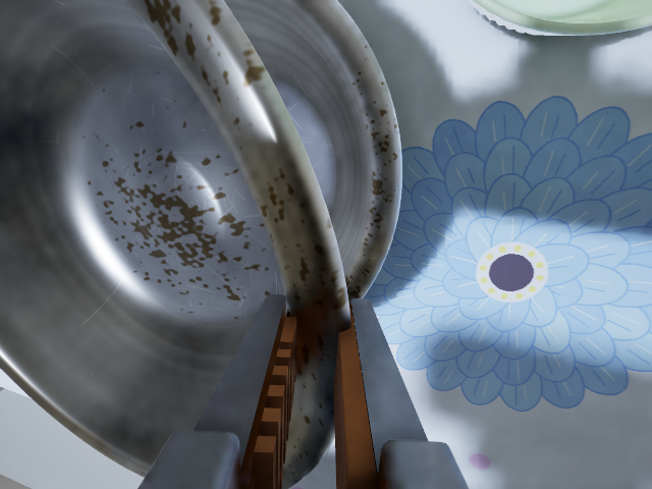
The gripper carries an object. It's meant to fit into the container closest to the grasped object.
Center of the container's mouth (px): [194, 180]
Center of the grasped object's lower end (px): [176, 212]
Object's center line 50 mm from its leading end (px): [45, 267]
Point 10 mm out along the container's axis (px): [180, 183]
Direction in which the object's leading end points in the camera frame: [0.39, -0.40, 0.83]
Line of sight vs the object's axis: 51 deg
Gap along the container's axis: 20.1 mm
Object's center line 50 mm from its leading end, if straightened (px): [50, 243]
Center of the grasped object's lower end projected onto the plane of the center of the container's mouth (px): [205, 204]

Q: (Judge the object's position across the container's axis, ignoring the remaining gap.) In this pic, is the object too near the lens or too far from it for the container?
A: Too near

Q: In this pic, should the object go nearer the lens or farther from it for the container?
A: Farther

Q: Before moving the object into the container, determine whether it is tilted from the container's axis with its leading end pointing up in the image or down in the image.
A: Up

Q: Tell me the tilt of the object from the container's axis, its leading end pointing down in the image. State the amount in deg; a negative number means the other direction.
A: -8

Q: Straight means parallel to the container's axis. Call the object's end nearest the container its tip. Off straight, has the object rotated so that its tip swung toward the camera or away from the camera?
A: Toward the camera
